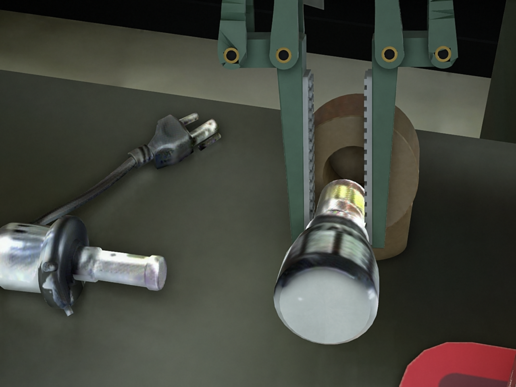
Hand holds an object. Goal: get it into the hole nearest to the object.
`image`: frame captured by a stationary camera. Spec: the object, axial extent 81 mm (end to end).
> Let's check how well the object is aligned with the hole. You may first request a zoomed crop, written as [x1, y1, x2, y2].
[240, 70, 500, 330]
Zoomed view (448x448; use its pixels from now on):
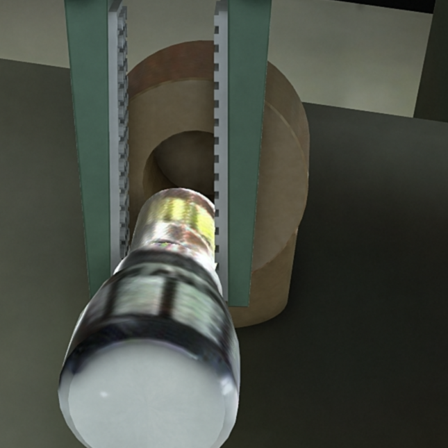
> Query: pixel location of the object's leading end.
(179, 226)
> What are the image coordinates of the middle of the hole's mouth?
(197, 184)
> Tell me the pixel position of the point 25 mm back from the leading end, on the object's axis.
(169, 276)
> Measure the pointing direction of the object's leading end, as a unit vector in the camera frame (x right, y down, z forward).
[0.15, -0.45, 0.88]
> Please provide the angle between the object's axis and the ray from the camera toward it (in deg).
28
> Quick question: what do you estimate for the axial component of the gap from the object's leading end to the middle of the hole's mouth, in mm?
10
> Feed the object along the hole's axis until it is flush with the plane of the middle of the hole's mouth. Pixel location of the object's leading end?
(182, 213)
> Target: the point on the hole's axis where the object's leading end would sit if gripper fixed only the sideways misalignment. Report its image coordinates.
(195, 196)
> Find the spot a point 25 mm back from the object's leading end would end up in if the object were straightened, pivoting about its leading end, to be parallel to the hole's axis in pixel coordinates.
(172, 262)
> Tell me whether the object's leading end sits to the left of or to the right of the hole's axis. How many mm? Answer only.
2 mm left
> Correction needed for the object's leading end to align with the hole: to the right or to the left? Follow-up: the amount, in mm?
2 mm right
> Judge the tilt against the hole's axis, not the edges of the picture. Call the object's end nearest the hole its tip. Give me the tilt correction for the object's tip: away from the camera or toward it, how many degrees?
Away from the camera, 8°
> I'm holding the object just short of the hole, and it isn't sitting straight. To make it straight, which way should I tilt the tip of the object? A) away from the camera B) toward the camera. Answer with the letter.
A
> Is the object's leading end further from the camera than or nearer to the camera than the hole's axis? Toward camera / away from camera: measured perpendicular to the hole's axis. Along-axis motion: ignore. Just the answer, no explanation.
Further
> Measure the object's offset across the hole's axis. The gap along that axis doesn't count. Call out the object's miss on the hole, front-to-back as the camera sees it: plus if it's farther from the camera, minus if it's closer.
+8 mm
